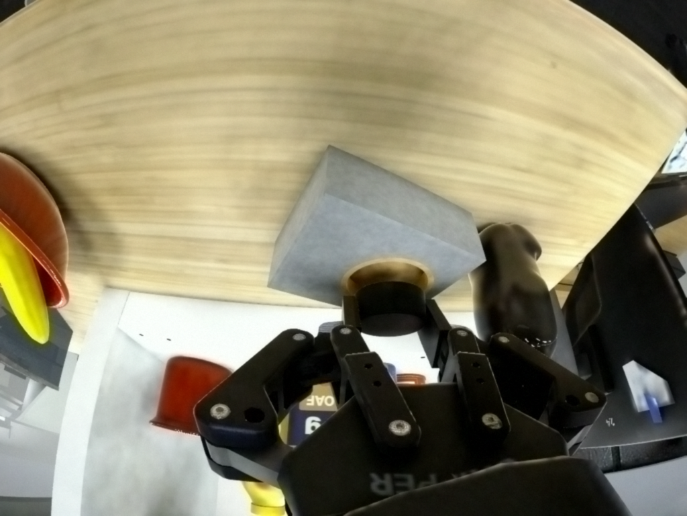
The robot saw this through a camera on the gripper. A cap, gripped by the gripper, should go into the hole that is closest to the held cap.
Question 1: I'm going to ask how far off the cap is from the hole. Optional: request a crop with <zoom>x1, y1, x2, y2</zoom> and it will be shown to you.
<zoom>300, 200, 440, 340</zoom>
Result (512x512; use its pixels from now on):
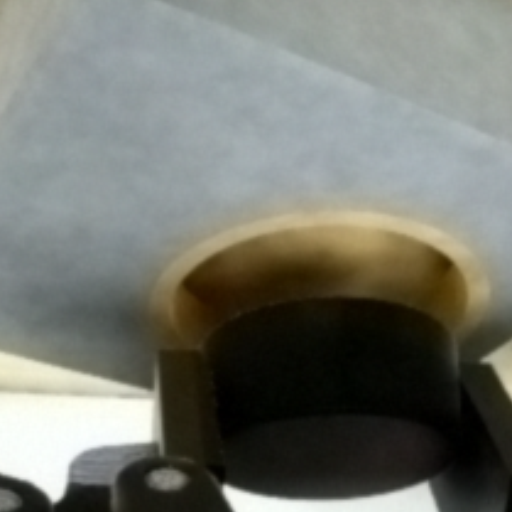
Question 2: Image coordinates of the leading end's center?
(326, 356)
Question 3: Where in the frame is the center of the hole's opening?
(319, 312)
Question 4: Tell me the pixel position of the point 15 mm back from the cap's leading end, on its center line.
(329, 451)
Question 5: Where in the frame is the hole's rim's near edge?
(313, 225)
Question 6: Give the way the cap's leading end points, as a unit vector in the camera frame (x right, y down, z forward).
[0.03, -0.84, 0.54]
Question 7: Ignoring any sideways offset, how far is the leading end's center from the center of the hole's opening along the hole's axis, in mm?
4 mm
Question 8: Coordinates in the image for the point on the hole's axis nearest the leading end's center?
(321, 336)
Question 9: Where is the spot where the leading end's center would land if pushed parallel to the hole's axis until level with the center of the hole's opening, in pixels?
(325, 333)
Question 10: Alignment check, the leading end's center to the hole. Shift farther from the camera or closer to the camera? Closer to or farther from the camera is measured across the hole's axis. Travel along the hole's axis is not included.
closer
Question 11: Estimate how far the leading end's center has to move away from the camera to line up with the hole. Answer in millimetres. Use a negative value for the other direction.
-6
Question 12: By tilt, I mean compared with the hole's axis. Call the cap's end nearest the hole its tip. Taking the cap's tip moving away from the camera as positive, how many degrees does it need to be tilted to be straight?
3°
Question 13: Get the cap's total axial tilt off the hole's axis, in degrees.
4°
